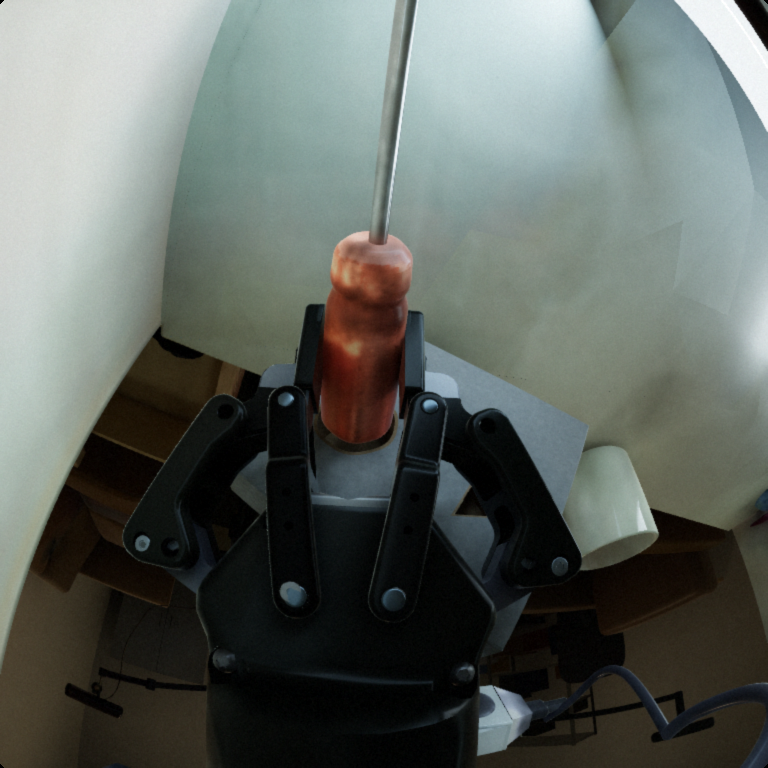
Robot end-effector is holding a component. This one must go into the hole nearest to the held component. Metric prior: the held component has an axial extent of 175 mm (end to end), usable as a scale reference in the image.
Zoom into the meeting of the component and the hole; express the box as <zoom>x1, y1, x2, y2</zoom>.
<zoom>180, 190, 520, 530</zoom>
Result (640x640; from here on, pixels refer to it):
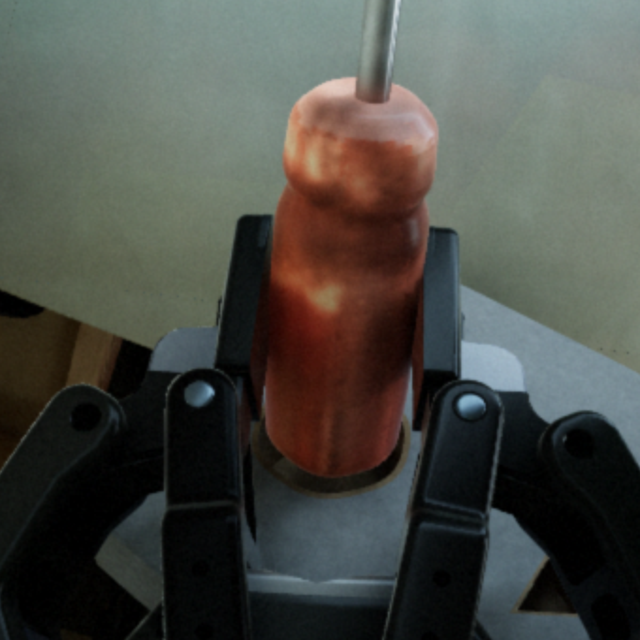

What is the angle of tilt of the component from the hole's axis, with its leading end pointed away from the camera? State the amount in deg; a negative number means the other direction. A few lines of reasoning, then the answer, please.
Leading end at [333, 431]
50 mm back along its center line: [348, 270]
If it were straight, that would be at [346, 267]
The difference has a component of 3.0 px closer to the camera
At about 2.98 px/mm, that's 3.0 / 2.98 = 1.0 mm
Its tail end leans asin(1.0 / 50) = 1° that way, so its leading end points farther from the camera
=> 1

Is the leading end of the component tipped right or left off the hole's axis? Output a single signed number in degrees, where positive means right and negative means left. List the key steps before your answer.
Leading end at [333, 431]
50 mm back along its center line: [348, 270]
If it were straight, that would be at [346, 267]
The difference has a component of 2.6 px right
At about 5.05 px/mm, that's 2.6 / 5.05 = 0.5 mm
Its tail end leans asin(0.5 / 50) = 1° that way, so its leading end points left
=> -1
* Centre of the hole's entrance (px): [332, 433]
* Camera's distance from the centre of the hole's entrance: 17.4 cm
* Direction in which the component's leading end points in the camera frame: [-0.11, 0.70, 0.70]
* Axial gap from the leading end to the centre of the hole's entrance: 0.6 mm
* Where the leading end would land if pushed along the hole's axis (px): [332, 432]
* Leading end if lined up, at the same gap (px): [332, 432]
